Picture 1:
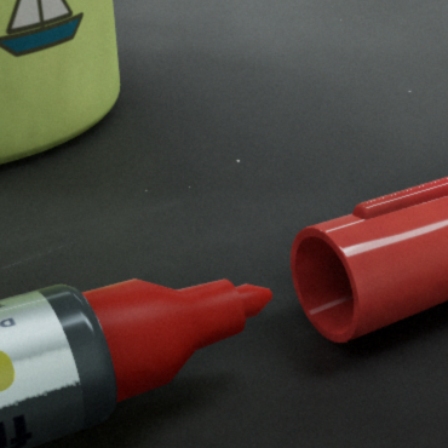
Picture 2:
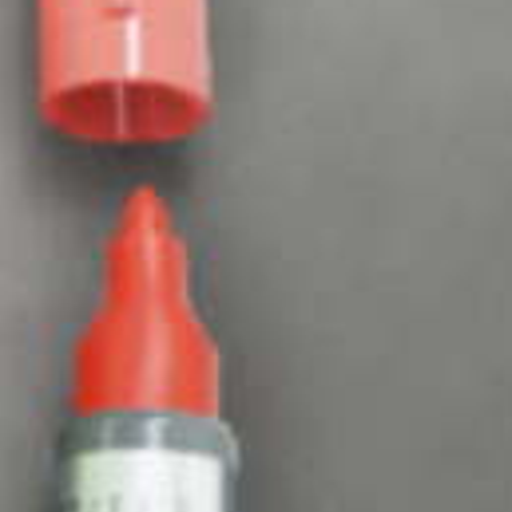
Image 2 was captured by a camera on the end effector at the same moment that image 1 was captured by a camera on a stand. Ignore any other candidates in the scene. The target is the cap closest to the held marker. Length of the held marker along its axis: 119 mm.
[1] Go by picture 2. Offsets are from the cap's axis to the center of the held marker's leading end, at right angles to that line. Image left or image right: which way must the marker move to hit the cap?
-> Image left
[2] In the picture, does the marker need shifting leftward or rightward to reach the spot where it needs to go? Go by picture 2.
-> It needs shifting leftward.
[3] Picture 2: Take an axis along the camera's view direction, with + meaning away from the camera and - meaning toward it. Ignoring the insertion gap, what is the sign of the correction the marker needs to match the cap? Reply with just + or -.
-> +
